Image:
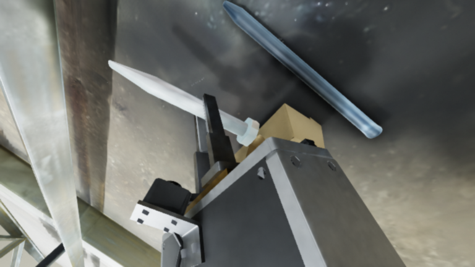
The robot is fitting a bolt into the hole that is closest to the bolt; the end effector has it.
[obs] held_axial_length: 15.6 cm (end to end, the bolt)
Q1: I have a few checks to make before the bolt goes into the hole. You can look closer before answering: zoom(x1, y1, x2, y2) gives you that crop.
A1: zoom(120, 40, 290, 210)
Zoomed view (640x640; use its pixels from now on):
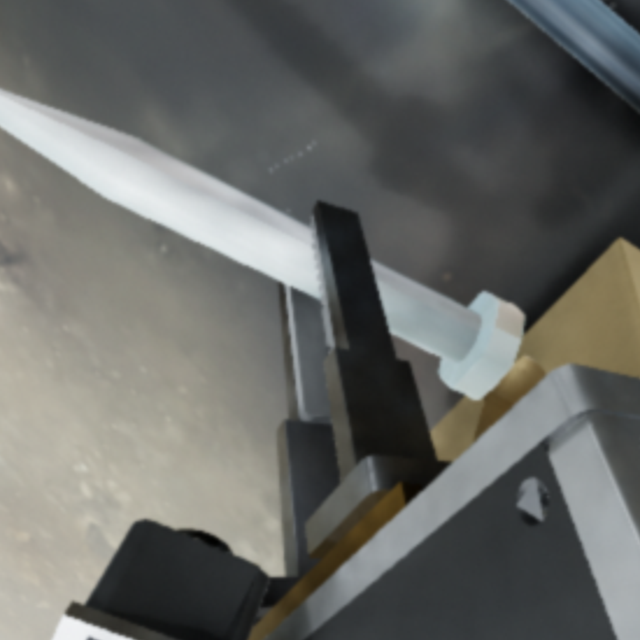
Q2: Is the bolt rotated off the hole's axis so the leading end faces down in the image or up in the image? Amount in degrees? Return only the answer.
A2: Up, 1.2°
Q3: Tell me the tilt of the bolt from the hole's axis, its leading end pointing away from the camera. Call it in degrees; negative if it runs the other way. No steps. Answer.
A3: 0.8
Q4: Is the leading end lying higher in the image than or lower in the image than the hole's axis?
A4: Higher
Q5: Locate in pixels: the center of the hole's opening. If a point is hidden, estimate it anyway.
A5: (507, 411)
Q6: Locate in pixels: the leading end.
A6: (497, 353)
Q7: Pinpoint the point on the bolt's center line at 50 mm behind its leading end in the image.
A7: (358, 285)
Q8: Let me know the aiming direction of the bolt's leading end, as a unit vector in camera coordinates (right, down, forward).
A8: [0.85, 0.41, 0.33]
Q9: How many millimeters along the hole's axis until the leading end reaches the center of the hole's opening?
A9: 12.3 mm
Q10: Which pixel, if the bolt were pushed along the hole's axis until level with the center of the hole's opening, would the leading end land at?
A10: (528, 369)
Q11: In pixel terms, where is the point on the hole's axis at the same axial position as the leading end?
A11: (476, 396)
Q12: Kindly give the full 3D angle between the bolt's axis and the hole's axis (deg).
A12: 1.4°
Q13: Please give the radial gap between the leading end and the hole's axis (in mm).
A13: 15.2 mm
